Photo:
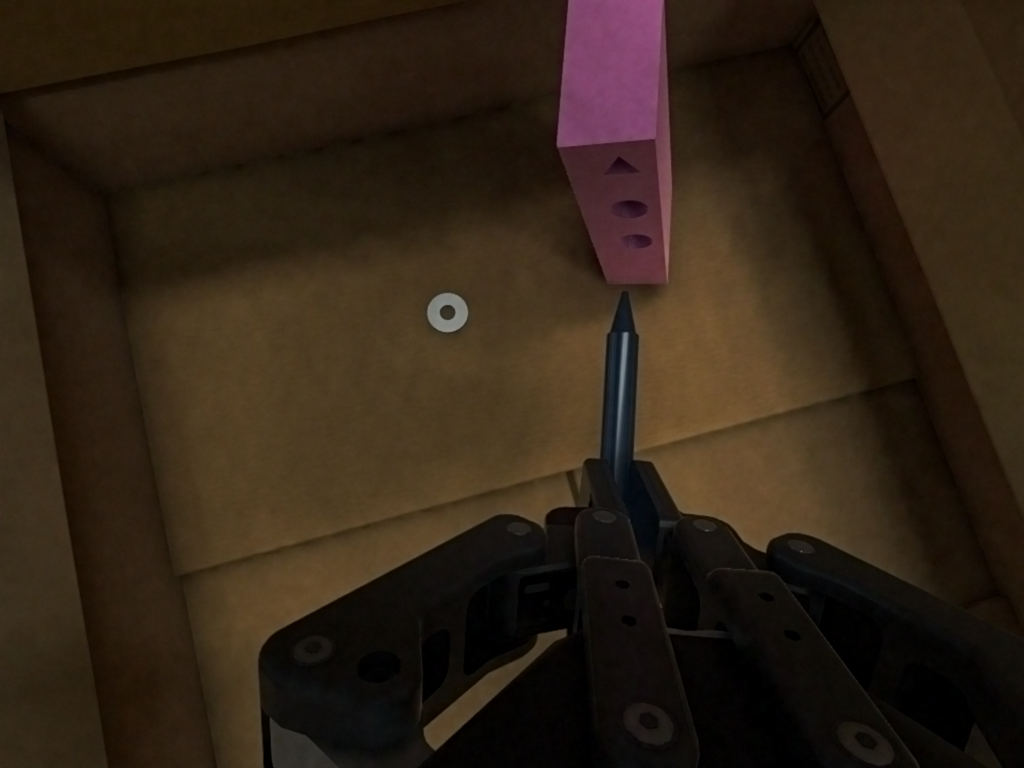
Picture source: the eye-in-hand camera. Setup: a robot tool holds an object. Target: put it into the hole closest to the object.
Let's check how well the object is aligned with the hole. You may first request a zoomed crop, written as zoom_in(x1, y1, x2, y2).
zoom_in(480, 60, 780, 360)
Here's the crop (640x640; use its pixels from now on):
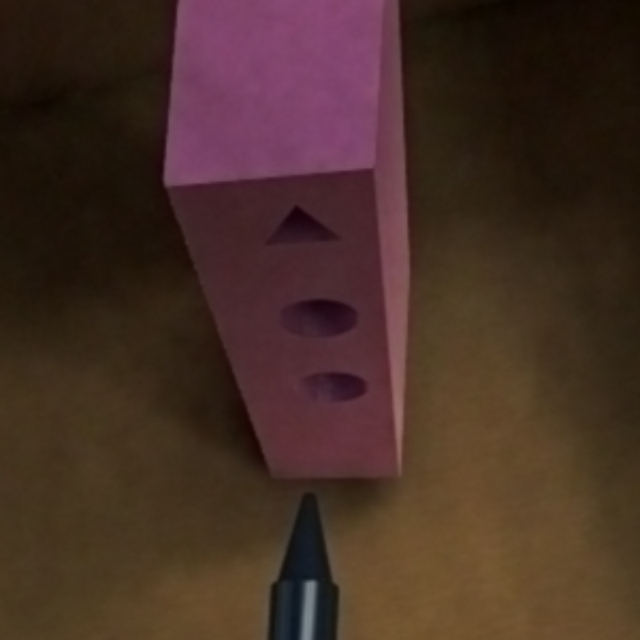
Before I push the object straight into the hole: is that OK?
No. Shift the object 4.4 mm away from the viewer. Then push it straight in.
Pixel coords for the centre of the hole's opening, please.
[318, 319]
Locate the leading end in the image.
[309, 493]
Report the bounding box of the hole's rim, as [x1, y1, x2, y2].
[277, 299, 359, 337]
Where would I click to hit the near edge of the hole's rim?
[319, 299]
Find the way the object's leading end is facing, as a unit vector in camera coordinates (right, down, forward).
[0.08, -0.98, 0.17]
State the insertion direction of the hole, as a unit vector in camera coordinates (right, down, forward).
[0.09, -0.98, 0.16]
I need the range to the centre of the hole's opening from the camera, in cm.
20.2 cm
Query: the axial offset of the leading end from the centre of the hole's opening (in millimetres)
29.9
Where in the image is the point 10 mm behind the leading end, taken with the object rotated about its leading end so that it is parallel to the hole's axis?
[305, 559]
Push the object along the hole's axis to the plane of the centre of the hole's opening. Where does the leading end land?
[320, 305]
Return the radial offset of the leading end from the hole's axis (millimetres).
4.4
